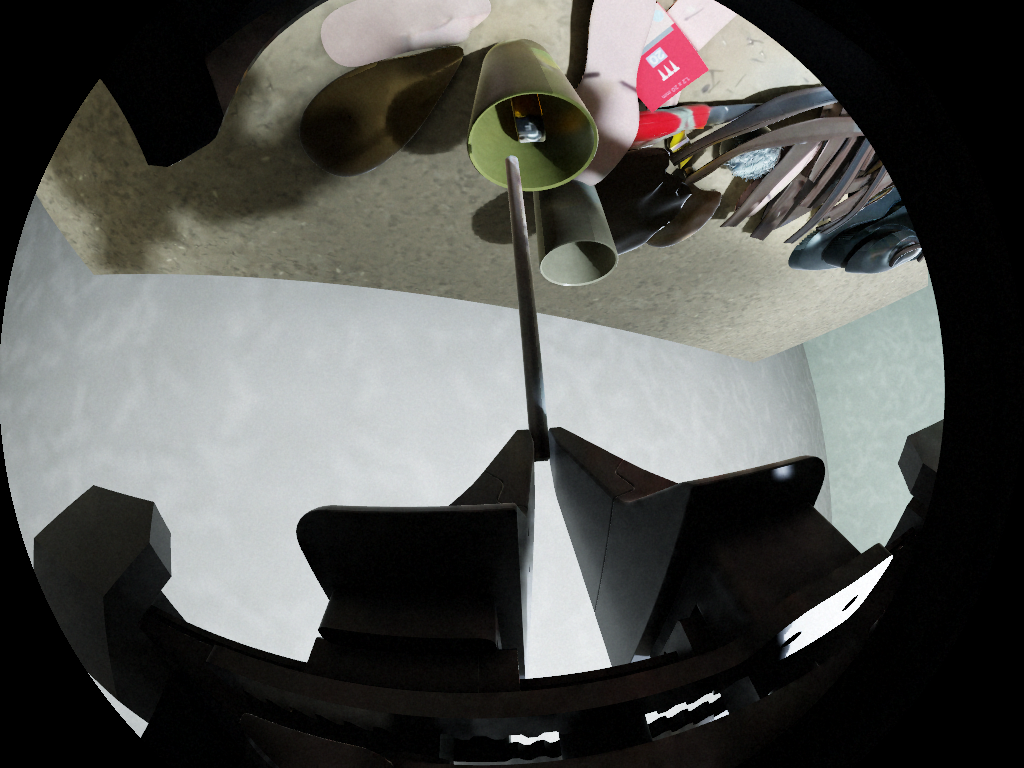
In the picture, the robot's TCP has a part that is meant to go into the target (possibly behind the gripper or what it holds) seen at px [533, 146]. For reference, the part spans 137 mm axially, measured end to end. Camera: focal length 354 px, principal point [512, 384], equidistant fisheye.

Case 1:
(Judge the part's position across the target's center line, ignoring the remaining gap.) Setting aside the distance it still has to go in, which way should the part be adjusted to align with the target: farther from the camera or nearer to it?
Farther
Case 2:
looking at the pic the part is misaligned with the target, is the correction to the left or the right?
to the right
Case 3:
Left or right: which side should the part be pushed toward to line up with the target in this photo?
right
